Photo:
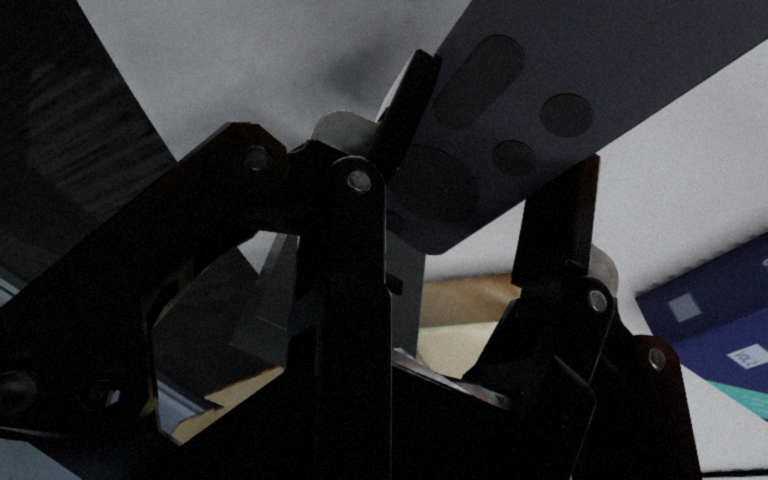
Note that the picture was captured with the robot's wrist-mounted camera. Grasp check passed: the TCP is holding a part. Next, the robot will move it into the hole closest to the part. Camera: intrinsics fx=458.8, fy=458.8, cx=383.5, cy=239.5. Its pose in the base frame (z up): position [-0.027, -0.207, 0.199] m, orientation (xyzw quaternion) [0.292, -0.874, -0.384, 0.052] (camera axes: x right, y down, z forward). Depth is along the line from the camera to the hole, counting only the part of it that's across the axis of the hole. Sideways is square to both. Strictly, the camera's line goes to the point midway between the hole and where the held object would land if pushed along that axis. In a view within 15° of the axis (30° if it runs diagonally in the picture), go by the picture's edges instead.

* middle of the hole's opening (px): [358, 266]
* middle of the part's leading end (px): [389, 222]
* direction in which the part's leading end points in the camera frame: [-0.40, 0.37, 0.84]
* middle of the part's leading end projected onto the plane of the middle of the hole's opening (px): [347, 264]
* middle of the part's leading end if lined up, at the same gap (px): [401, 225]
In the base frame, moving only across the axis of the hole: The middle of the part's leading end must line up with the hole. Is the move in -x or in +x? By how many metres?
-x, 0.0058 m
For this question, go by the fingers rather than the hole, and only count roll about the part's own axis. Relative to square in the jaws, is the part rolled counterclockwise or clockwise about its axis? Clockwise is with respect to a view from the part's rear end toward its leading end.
clockwise
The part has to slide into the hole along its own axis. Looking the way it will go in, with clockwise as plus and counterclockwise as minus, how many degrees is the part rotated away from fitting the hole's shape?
+11°
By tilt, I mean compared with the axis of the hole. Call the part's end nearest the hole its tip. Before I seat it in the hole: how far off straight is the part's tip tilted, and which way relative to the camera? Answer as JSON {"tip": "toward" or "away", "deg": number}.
{"tip": "away", "deg": 17}
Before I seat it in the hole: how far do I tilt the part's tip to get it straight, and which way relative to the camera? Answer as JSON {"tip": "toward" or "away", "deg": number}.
{"tip": "toward", "deg": 17}
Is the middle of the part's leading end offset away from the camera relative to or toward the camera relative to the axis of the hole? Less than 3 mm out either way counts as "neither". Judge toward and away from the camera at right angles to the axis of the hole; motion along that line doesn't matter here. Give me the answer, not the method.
toward
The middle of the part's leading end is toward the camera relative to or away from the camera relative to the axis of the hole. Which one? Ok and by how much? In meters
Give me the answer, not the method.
toward, 0.0045 m
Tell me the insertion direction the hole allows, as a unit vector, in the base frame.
[0.00, 1.00, 0.00]
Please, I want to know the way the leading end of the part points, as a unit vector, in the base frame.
[-0.11, 0.96, -0.28]
